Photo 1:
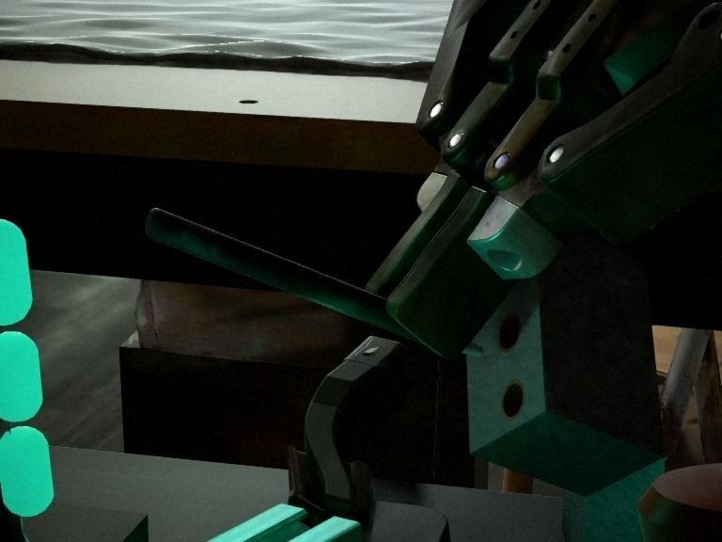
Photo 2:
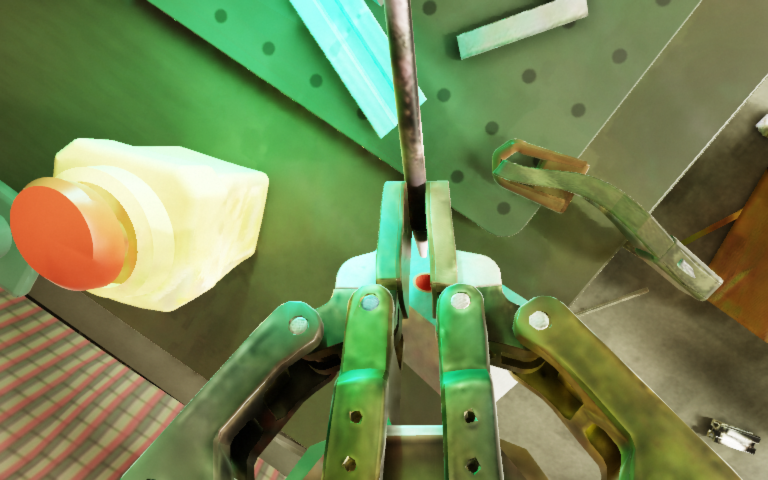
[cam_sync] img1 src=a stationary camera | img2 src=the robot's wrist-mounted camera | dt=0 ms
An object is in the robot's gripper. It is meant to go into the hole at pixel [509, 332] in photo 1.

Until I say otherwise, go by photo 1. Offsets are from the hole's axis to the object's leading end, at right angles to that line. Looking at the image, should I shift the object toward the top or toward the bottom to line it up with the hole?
Shift it toward the top of the image.
